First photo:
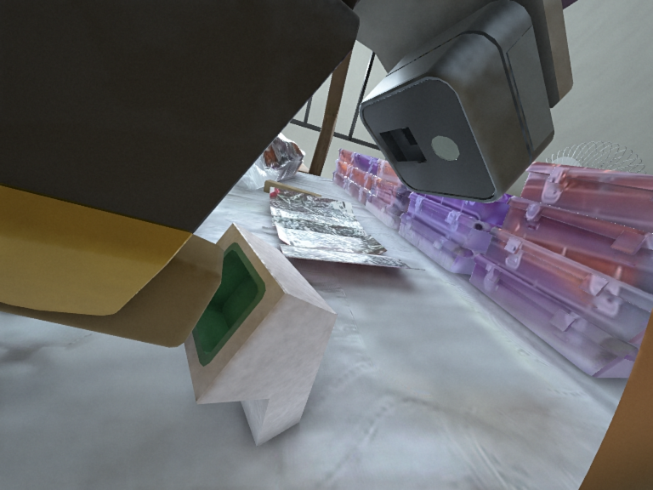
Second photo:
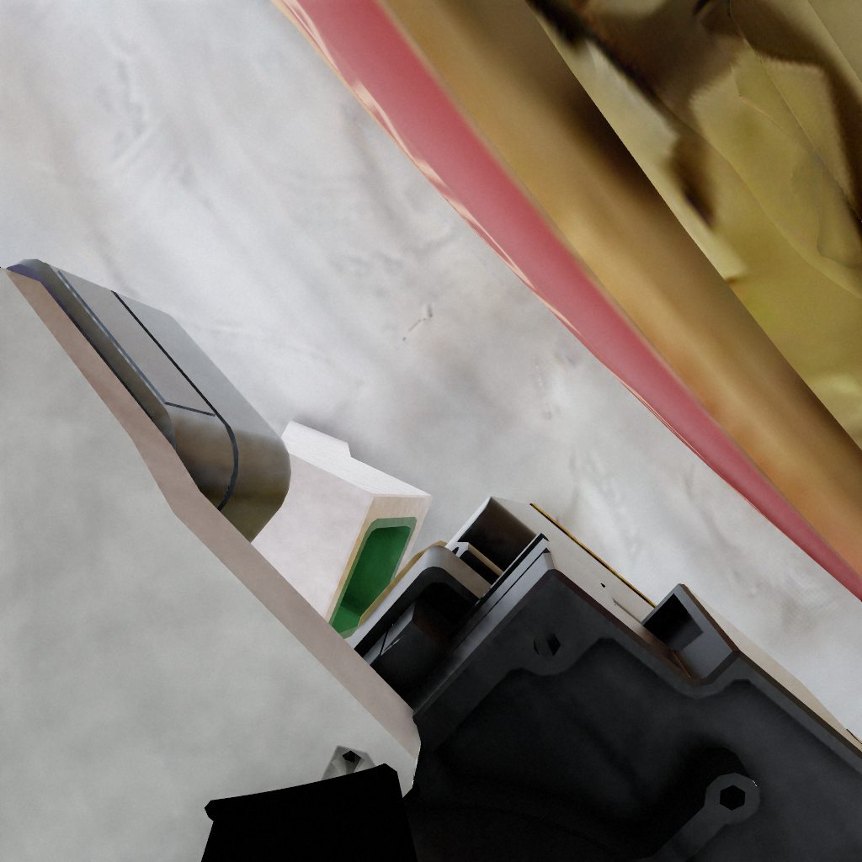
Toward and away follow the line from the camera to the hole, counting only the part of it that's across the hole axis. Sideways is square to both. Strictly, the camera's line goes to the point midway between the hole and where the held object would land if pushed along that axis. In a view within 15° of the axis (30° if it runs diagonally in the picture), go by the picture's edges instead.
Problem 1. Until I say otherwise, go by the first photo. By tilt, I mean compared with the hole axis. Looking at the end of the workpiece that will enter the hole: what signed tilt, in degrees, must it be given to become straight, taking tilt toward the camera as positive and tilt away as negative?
-21°
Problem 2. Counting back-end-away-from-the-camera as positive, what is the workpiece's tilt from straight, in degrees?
21 degrees
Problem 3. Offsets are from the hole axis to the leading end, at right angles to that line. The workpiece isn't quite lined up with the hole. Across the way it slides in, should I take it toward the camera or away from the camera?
away
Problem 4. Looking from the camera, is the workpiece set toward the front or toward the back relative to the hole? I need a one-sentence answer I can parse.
It is set toward the front.
